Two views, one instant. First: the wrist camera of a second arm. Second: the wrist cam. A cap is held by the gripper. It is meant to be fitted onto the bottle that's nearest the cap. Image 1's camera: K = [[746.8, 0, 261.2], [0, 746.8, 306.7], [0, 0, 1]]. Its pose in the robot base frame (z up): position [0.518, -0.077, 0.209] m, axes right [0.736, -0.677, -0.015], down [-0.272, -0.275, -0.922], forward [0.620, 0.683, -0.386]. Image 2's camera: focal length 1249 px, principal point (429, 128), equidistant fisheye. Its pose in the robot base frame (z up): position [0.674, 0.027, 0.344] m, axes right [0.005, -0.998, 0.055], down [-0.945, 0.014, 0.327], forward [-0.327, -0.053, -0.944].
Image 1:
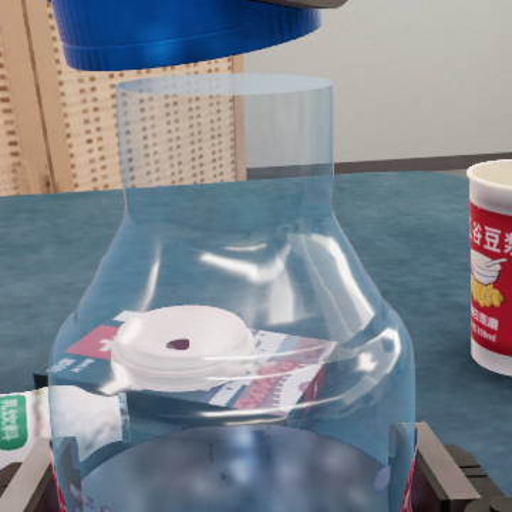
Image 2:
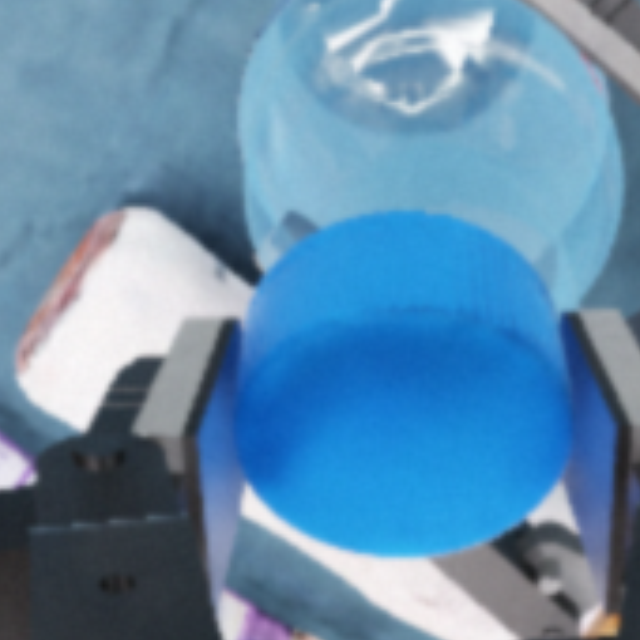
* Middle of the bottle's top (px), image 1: (225, 81)
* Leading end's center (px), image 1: (194, 41)
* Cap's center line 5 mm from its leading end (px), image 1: (189, 8)
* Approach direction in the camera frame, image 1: [0.02, 0.92, 0.39]
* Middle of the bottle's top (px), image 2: (454, 322)
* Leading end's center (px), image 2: (401, 343)
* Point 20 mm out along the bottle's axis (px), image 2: (466, 400)
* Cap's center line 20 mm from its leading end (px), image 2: (404, 448)
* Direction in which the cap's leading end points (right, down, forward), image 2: [-0.04, -0.47, 0.88]
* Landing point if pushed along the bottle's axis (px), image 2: (399, 322)
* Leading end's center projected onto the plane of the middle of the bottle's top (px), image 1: (196, 78)
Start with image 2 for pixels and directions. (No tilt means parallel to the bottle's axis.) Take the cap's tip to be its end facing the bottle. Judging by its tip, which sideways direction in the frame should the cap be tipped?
Left
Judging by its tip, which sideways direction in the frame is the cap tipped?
Right
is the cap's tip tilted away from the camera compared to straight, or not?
no
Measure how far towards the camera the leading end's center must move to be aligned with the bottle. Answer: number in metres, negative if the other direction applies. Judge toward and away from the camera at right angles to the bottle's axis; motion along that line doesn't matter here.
-0.0008
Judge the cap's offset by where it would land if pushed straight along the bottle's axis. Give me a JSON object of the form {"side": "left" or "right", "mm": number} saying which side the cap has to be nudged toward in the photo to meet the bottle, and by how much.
{"side": "right", "mm": 7.2}
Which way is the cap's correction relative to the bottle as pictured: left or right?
Right
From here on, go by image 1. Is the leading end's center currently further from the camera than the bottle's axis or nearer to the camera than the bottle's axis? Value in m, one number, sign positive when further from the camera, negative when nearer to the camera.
0.0057
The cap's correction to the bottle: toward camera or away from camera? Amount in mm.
Toward camera, 5.7 mm.
